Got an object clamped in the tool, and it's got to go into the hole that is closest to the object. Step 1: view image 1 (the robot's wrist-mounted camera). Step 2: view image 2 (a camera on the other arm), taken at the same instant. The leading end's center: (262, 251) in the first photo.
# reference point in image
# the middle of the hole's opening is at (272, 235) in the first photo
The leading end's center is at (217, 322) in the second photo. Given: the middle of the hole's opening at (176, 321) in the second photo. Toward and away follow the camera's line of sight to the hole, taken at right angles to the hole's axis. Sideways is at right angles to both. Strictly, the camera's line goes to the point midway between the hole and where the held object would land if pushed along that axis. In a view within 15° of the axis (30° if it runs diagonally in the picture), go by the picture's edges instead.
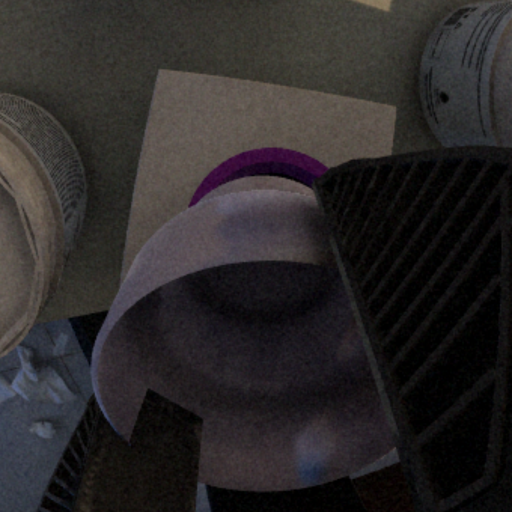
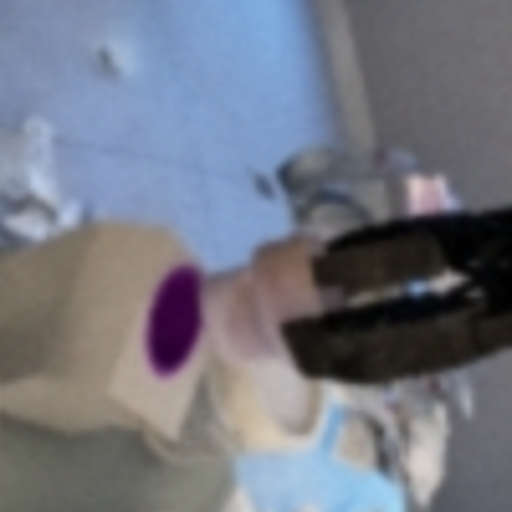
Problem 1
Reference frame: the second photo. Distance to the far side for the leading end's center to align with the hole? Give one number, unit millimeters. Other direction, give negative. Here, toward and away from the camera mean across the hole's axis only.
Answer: -3.7
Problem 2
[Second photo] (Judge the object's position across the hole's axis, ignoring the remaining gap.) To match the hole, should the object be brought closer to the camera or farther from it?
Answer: Closer
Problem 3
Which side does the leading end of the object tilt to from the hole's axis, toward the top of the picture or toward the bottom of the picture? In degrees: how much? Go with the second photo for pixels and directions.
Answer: Down, 28°
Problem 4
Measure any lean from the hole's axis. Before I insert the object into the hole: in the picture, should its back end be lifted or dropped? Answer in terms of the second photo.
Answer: Dropped
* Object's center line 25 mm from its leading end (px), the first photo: (264, 304)
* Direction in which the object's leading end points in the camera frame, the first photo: [-0.07, -0.43, 0.90]
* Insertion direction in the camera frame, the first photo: [-0.07, 0.05, 1.00]
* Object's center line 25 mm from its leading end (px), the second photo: (267, 310)
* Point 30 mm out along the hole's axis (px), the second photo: (233, 335)
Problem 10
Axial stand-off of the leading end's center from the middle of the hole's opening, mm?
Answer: Unclear at this size: about 0 to 32 mm. A closer look would settle it.
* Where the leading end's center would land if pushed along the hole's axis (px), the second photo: (181, 314)
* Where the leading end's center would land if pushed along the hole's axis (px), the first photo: (262, 249)
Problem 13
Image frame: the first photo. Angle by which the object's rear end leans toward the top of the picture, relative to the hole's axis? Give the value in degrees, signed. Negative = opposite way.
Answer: -28
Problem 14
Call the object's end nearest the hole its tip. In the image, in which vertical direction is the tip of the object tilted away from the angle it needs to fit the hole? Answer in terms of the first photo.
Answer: Up
